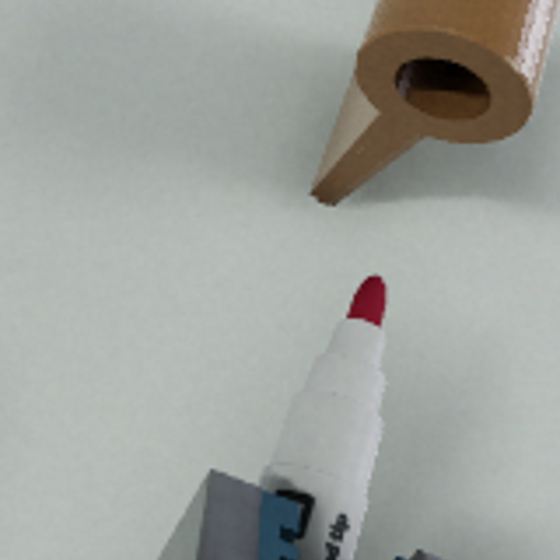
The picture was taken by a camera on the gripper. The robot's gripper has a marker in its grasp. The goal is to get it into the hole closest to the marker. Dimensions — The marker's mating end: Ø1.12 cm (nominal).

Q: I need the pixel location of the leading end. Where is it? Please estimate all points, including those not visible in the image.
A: [377, 276]

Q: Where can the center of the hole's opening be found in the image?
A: [442, 90]

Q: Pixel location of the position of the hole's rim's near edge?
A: [451, 61]

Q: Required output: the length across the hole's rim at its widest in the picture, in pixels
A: 100 px

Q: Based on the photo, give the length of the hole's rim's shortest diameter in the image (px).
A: 58 px

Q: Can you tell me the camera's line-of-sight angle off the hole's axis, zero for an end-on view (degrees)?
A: 54°

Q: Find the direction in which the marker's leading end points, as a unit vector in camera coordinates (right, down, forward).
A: [0.28, -0.93, 0.23]

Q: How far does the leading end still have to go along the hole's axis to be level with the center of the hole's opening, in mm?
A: 28.0 mm

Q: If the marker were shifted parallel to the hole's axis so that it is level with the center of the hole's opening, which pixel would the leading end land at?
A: [434, 95]

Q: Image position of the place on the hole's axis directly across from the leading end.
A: [385, 272]

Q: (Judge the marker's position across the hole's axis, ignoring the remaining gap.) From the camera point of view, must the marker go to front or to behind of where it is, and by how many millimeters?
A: To front, 1.6 mm
